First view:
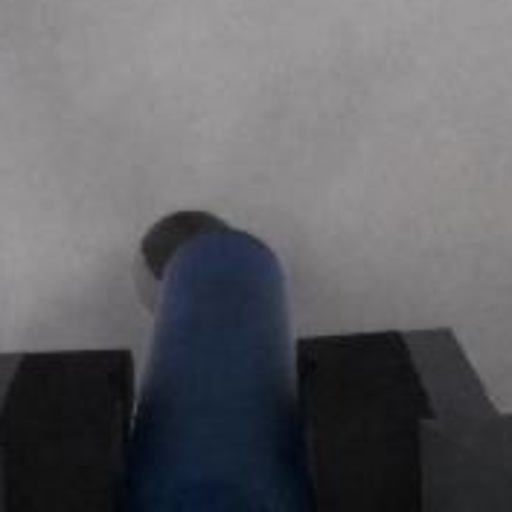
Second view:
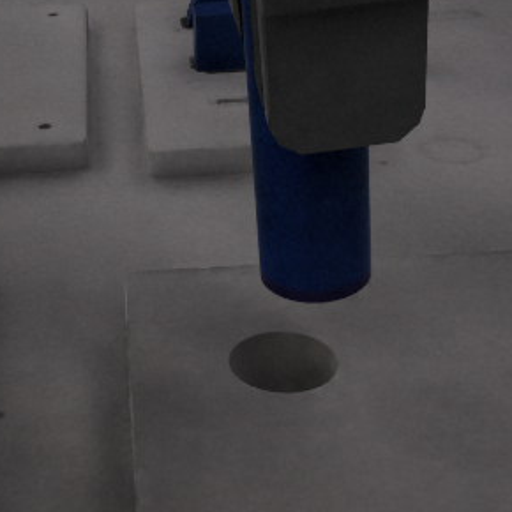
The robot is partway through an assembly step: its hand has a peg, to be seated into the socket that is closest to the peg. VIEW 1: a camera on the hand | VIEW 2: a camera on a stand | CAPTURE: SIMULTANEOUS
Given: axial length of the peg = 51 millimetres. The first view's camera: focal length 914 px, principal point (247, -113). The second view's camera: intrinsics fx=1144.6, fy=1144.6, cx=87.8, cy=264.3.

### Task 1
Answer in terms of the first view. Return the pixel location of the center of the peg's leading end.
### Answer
(224, 288)
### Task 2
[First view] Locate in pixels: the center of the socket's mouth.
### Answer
(190, 269)
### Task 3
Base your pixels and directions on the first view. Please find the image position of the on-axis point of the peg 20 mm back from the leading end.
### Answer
(221, 369)
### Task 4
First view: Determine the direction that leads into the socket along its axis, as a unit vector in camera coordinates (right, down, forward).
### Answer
[0.00, 0.08, 1.00]
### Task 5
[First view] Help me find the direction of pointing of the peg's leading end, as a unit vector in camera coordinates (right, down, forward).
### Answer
[-0.01, 0.01, 1.00]
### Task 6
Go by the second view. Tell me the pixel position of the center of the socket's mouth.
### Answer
(283, 360)
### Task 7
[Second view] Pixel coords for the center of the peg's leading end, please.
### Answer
(315, 275)
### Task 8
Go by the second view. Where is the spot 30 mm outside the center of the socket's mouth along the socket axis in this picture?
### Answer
(286, 191)
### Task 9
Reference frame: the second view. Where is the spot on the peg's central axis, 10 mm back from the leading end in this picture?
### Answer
(312, 215)
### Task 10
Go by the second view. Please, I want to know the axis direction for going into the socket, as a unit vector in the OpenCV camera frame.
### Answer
[0.07, 0.87, 0.50]
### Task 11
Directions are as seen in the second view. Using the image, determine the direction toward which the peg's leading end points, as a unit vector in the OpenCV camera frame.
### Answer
[0.14, 0.86, 0.50]
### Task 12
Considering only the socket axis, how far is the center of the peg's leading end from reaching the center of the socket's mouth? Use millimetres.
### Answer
18.8 mm
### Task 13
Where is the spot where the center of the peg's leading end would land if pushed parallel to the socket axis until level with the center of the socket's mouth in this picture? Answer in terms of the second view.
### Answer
(311, 380)
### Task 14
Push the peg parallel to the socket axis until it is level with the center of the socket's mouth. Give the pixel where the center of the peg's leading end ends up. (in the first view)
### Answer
(227, 243)
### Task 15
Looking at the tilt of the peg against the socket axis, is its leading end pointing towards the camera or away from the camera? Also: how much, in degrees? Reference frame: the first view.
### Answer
3.8 degrees towards
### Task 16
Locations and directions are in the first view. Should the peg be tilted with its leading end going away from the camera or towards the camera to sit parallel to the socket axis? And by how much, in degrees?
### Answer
3.8 degrees away
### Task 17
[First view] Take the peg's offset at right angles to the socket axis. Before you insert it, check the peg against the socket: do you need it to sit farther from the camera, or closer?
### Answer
Farther
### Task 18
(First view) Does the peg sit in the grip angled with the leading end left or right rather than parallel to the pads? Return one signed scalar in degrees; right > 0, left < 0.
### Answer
1.3
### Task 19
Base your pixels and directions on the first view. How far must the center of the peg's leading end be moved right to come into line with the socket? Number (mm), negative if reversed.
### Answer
-5.0
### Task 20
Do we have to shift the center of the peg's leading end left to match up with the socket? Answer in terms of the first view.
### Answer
yes
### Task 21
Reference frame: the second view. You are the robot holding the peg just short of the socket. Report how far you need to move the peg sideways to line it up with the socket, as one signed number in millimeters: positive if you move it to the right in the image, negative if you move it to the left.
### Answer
-4.5 mm
